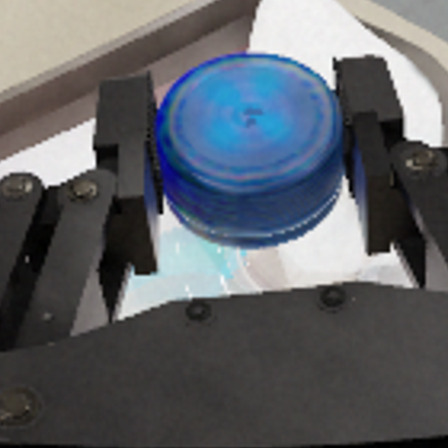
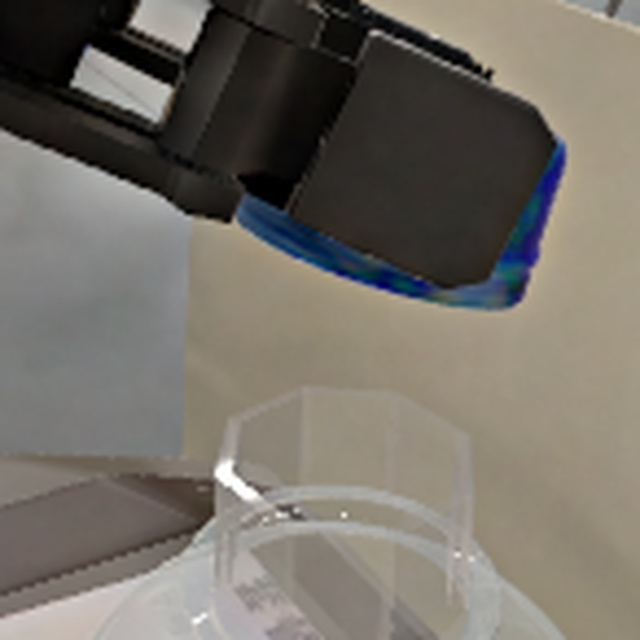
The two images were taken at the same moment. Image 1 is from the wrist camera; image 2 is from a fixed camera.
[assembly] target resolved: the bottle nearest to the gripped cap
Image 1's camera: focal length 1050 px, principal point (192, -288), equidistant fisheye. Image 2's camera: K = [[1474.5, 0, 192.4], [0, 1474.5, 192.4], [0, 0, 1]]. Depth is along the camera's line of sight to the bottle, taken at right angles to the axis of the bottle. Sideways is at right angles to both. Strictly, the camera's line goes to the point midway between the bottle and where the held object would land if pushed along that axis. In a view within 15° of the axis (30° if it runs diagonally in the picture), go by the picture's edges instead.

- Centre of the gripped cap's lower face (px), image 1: (252, 176)
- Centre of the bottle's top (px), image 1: (325, 216)
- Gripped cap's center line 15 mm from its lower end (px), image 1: (248, 123)
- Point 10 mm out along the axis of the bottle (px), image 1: (340, 198)
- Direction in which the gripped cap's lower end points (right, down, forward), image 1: [0.08, 0.88, 0.47]
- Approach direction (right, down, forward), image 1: [-0.16, 0.73, 0.67]
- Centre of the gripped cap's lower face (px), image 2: (374, 253)
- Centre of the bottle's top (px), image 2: (346, 455)
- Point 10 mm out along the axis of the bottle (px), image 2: (350, 367)
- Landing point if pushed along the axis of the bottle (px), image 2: (368, 367)
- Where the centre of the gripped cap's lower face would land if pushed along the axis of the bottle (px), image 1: (236, 203)

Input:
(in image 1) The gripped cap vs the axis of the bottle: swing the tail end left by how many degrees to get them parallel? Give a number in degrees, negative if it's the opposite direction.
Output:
-20

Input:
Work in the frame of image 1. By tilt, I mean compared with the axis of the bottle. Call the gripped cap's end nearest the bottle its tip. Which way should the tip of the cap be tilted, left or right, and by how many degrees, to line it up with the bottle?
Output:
Left, 20 degrees

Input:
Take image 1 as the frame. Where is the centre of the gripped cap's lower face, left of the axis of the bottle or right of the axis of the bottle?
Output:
Left

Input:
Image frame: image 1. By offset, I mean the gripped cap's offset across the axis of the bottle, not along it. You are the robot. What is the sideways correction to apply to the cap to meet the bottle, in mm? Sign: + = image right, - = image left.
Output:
+15.1 mm

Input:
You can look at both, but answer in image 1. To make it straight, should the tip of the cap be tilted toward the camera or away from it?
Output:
The tip should be tilted 5° away from the camera.

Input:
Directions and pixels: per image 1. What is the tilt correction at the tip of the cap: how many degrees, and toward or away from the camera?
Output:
5° away from the camera

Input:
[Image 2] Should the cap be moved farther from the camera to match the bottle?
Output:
No

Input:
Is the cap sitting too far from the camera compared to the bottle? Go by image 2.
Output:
Yes

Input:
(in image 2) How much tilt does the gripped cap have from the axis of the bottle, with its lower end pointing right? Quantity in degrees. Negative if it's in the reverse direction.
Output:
-14

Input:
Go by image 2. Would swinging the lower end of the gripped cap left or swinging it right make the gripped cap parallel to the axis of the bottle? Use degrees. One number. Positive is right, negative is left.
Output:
+14
